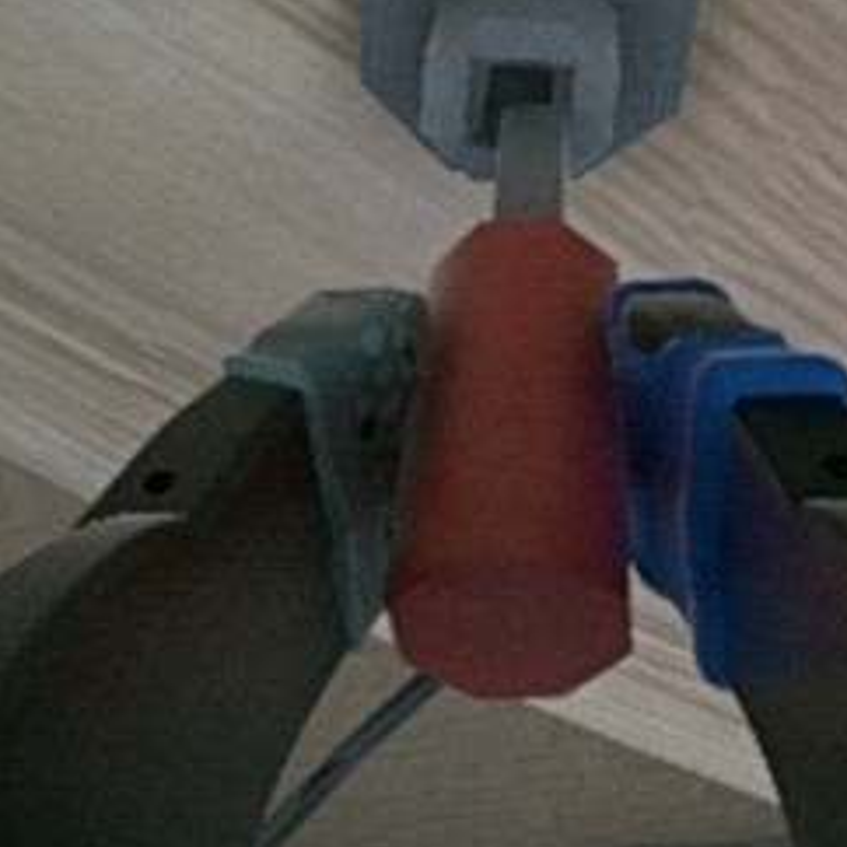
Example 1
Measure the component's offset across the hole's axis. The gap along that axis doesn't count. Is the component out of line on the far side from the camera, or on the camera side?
On the far side from the camera, 1.5 mm.

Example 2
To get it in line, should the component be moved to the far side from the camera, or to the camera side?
To the camera side, 1.5 mm.

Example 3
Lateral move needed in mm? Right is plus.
-2.5 mm

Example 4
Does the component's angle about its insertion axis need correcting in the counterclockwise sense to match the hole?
No.
